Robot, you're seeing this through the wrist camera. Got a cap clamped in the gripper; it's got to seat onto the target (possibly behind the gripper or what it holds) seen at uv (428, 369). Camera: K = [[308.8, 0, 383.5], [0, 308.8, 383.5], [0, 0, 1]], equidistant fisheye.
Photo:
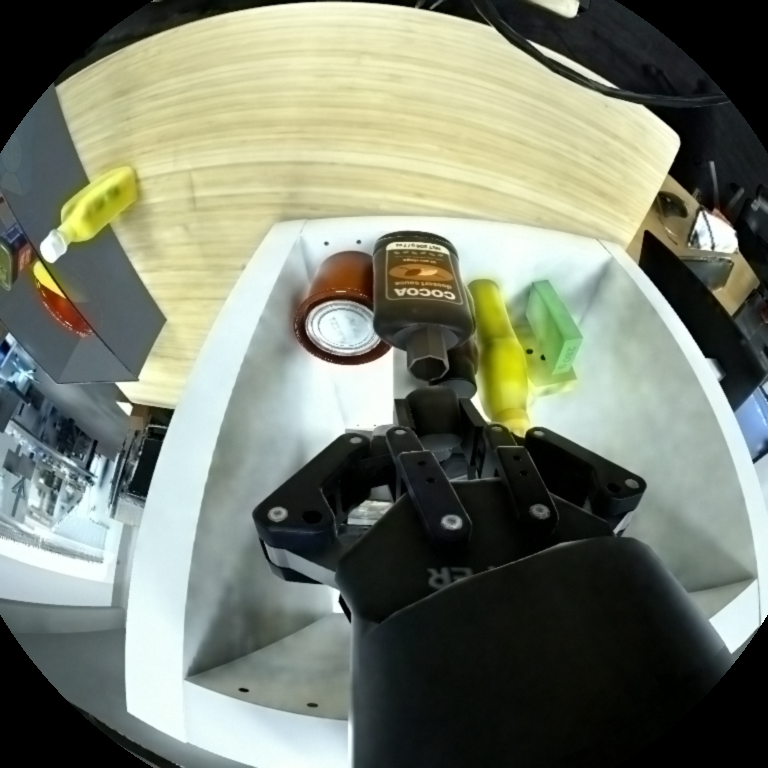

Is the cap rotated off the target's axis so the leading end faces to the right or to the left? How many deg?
left, 1 degree

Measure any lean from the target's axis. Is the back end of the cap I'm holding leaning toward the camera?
No.

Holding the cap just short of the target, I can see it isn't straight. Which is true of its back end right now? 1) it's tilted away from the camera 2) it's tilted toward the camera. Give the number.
1

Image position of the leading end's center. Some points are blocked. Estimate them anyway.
(431, 399)

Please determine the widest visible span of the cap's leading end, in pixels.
54 px

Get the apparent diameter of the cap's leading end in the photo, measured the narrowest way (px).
26 px

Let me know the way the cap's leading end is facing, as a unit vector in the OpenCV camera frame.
[-0.02, -0.85, 0.52]

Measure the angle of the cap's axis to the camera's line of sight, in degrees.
62 degrees

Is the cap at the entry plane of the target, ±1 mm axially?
no

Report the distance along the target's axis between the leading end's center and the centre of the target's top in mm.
21 mm

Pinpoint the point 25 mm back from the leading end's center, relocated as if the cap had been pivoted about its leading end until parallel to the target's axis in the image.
(433, 439)

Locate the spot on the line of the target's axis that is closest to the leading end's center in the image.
(430, 399)

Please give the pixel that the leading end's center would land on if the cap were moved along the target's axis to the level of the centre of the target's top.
(428, 369)

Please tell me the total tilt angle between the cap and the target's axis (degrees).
5 degrees
